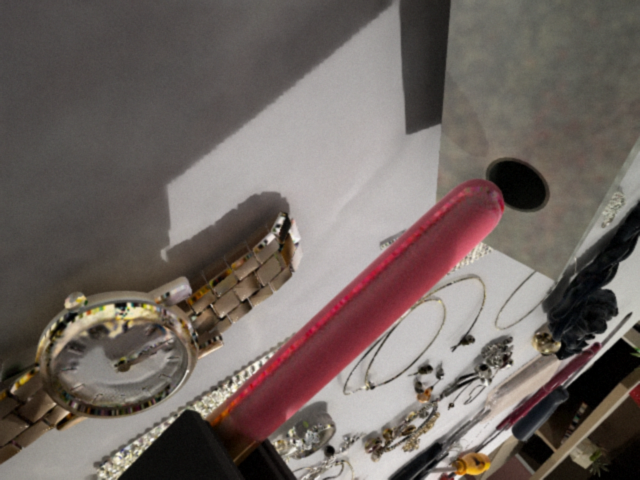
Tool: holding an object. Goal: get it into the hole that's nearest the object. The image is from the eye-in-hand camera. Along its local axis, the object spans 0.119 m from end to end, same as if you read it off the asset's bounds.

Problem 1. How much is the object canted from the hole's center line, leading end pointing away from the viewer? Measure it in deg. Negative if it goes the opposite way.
-15
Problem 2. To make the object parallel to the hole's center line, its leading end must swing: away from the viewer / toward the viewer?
away
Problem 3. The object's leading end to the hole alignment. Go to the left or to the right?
right
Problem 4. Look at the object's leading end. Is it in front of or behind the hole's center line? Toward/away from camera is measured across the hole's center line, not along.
in front
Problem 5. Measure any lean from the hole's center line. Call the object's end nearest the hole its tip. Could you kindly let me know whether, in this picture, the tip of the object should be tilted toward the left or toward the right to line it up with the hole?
The tip should be tilted toward the left.
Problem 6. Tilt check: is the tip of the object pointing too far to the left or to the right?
right
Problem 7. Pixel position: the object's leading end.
(495, 187)
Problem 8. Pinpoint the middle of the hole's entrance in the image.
(516, 186)
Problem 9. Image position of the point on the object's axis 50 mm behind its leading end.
(317, 350)
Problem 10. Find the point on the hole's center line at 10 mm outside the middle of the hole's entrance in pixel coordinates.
(491, 218)
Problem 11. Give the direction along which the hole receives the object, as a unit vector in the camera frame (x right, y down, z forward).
[0.63, -0.71, 0.32]
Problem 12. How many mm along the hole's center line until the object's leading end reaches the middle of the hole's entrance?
3.8 mm
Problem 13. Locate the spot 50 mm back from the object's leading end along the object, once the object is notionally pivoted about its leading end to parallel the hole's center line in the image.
(348, 380)
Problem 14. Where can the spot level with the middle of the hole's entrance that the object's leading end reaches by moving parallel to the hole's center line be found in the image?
(505, 175)
